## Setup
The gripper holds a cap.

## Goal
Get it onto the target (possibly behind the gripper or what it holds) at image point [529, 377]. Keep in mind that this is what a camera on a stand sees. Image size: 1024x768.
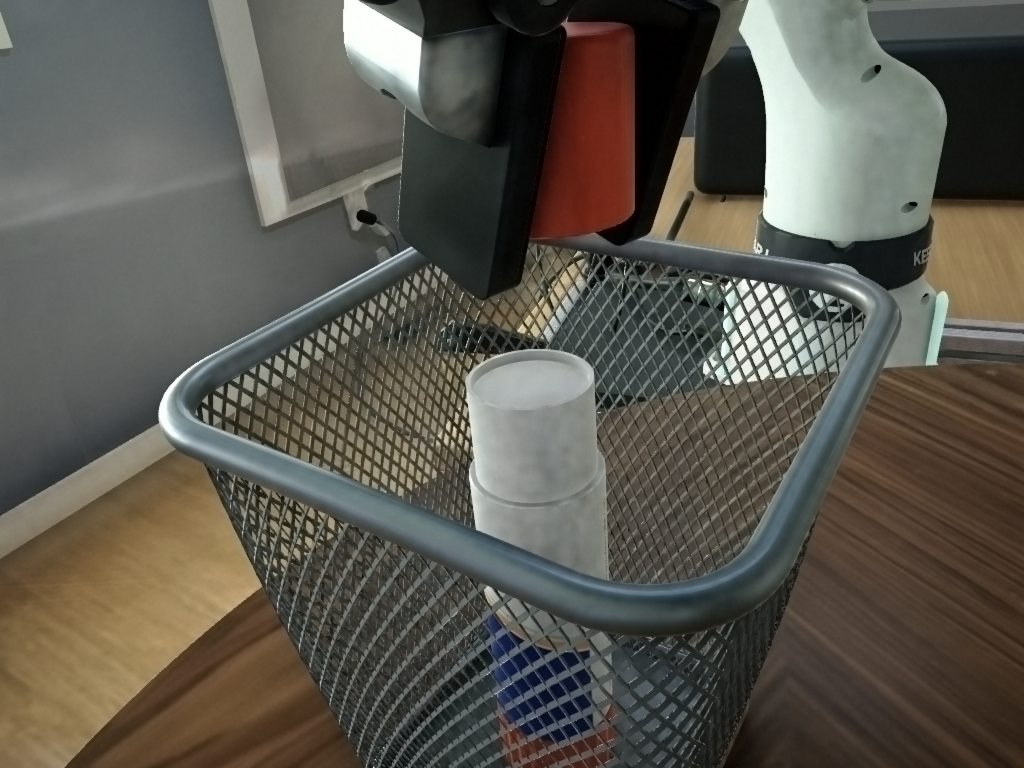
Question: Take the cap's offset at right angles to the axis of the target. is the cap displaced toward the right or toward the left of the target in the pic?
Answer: toward the right
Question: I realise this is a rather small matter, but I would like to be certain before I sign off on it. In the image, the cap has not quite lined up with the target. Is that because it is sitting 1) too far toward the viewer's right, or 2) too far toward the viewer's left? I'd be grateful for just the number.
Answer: 1
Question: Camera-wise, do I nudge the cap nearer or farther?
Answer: farther
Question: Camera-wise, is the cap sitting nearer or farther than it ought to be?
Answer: nearer
